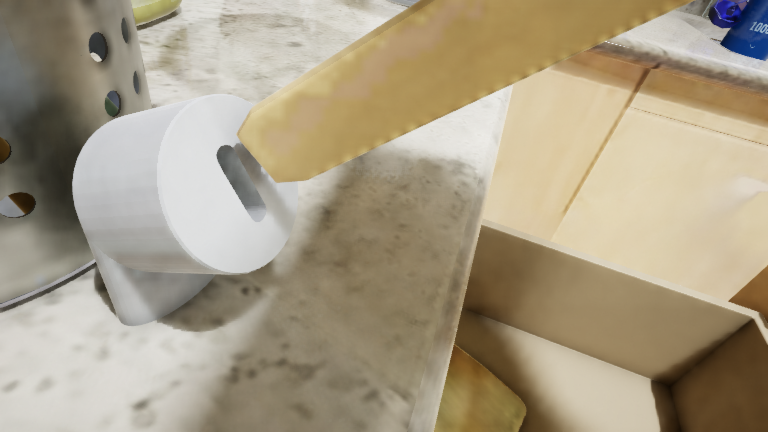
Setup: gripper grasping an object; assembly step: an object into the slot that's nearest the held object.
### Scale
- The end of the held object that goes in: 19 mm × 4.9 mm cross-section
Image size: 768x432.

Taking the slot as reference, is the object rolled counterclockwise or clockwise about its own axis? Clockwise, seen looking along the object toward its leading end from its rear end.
Counterclockwise
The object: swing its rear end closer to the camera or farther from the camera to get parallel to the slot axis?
Farther
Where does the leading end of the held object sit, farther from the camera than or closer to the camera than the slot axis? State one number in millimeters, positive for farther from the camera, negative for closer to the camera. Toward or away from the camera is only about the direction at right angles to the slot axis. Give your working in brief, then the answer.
Leading end at (258, 157), slot at (243, 185)
Gap along the axis ≈ 4.7 mm
Pushed straight in, it lands at (243, 159)
Its miss has a component of 4.8 px farther from the camera
Scale that way ≈ 3.24 px/mm
Offset = 4.8 / 3.24 = 1.5 mm
=> +1.5
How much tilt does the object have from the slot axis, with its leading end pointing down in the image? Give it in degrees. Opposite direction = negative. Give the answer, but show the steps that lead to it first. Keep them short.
Leading end at (258, 157)
50 mm back along its center line: (456, 47)
If it were straight, that would be at (483, 126)
The difference has a component of 77.0 px up in the image
At about 6.4 px/mm, that's 77.0 / 6.4 = 12.0 mm
Its rear end leans asin(12.0 / 50) = 14° that way, so its leading end points down in the image
=> +14
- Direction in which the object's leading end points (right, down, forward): [-0.78, 0.25, 0.57]
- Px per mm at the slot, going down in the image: 4.4
